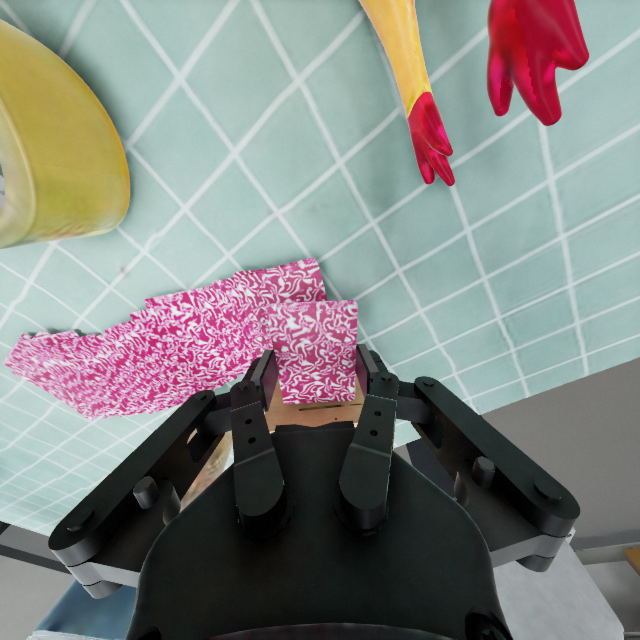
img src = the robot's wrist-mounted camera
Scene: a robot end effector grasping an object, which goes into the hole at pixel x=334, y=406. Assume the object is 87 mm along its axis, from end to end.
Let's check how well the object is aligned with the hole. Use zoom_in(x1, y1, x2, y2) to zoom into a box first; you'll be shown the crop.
zoom_in(230, 290, 390, 450)
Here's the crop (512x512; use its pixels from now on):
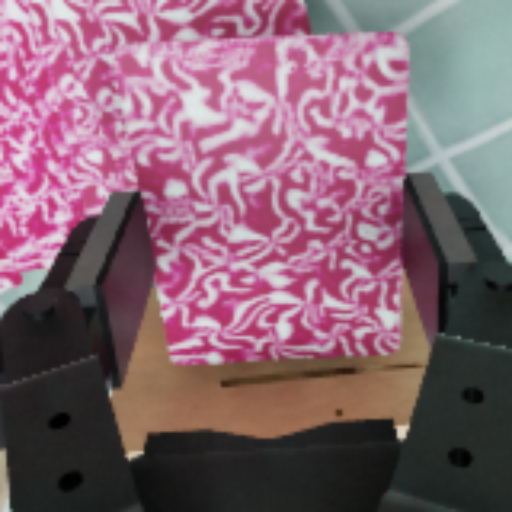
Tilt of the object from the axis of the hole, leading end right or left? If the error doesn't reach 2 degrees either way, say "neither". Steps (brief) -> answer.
Leading end at [285, 359]
50 mm back along its center line: [271, 195]
If it were straight, that would be at [255, 198]
The difference has a component of 16.6 px right
At about 4.7 px/mm, that's 16.6 / 4.7 = 3.5 mm
Its rear end leans asin(3.5 / 50) = 4° that way, so its leading end points left
Answer: left
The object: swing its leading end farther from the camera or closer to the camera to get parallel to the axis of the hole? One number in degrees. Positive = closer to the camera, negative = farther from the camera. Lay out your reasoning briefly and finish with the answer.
If it were straight, the object would be seen about 41° from end-on
It's seen about 41° from end-on
Its rear end leans 41 - 41 = 0°
Answer: 0
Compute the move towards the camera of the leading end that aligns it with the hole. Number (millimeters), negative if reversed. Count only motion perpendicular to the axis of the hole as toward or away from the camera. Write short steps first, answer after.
Leading end at [285, 359], hole at [334, 371]
Gap along the axis ≈ 3.0 mm
Pushed straight in, it lands at [287, 367]
Its miss has a component of 12.1 px farther from the camera
Scale that way ≈ 3.35 px/mm
Offset = 12.1 / 3.35 = 3.6 mm
Answer: 3.6
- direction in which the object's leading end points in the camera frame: [0.06, 0.88, 0.47]
